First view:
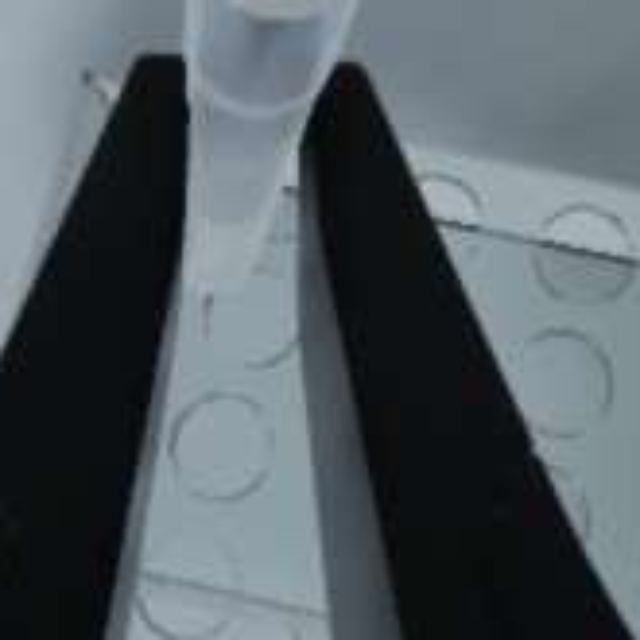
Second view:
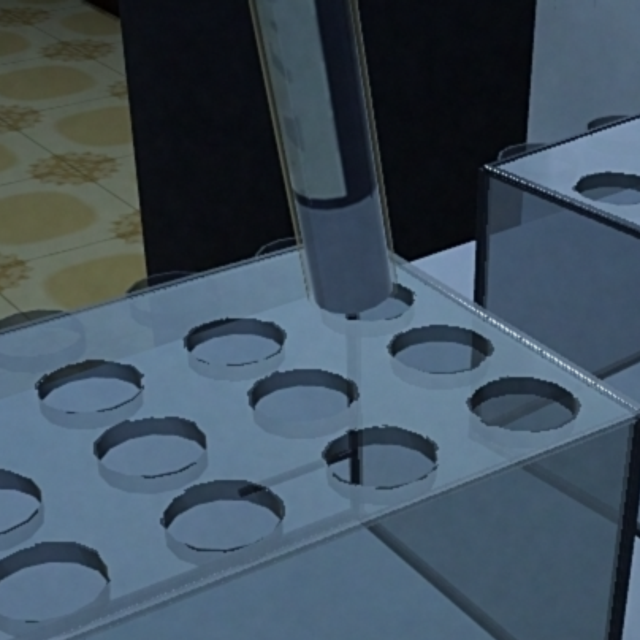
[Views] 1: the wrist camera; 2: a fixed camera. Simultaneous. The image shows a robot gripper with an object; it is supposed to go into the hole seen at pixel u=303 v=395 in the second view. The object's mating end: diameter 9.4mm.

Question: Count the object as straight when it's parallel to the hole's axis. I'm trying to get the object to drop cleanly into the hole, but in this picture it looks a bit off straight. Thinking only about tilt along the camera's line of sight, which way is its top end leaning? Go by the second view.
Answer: Toward the camera
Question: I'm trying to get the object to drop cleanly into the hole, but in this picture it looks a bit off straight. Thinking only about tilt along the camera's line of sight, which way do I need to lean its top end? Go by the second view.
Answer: Away from the camera
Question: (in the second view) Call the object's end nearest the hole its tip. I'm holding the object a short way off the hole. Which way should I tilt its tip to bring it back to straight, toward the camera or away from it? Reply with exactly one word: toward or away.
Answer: toward
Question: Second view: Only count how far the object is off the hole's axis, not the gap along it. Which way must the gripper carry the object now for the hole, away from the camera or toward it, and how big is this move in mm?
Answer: Away from the camera, 1.8 mm.
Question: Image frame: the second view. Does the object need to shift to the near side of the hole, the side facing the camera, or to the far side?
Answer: far
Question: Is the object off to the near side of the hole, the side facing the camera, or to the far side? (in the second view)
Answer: near
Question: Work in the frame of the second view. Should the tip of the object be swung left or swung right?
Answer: It should be swung left.
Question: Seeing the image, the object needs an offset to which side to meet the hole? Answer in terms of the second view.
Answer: The left
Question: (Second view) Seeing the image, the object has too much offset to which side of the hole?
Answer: The right
